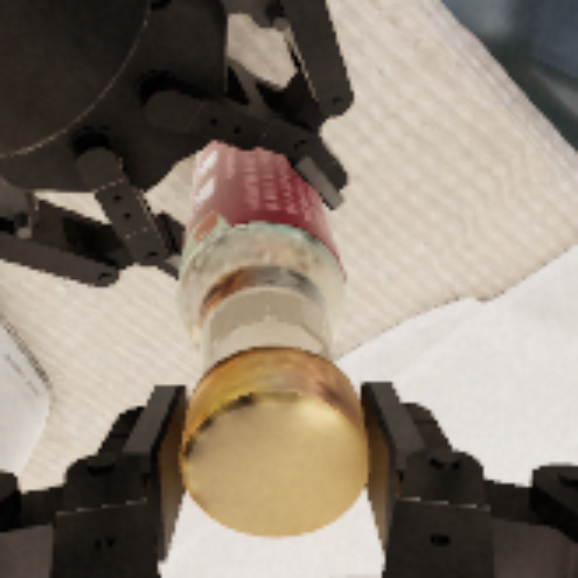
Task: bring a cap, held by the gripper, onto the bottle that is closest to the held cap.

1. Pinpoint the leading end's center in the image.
(274, 418)
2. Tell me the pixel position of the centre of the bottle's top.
(268, 372)
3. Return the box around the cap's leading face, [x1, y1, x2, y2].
[187, 343, 361, 484]
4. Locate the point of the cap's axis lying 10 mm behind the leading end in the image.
(274, 446)
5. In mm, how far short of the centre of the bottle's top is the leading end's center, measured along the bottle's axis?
23.4 mm
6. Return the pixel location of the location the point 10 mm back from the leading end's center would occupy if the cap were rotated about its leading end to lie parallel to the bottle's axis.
(277, 447)
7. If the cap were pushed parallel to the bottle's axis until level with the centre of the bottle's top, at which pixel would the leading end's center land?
(269, 361)
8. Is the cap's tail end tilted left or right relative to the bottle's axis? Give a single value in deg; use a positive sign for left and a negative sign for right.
+4
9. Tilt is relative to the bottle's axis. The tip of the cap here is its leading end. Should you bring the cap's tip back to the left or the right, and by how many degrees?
The left, 4°
